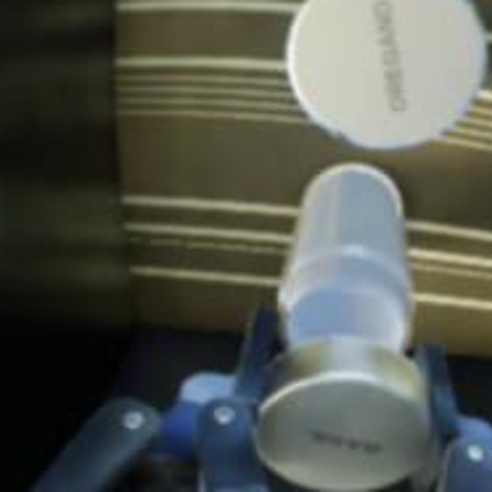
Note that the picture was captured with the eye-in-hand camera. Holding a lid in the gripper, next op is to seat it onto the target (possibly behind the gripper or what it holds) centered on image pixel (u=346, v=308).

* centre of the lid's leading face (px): (343, 402)
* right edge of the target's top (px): (413, 312)
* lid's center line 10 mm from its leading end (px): (342, 431)
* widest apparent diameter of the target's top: 135 px
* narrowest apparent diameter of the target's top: 108 px
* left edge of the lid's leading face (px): (258, 399)
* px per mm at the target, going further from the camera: 2.6
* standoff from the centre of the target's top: 37.1 mm
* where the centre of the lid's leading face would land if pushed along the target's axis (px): (347, 316)
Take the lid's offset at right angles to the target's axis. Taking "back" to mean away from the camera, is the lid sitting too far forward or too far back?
too far back
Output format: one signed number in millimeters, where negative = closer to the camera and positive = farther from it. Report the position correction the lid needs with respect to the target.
-3.1
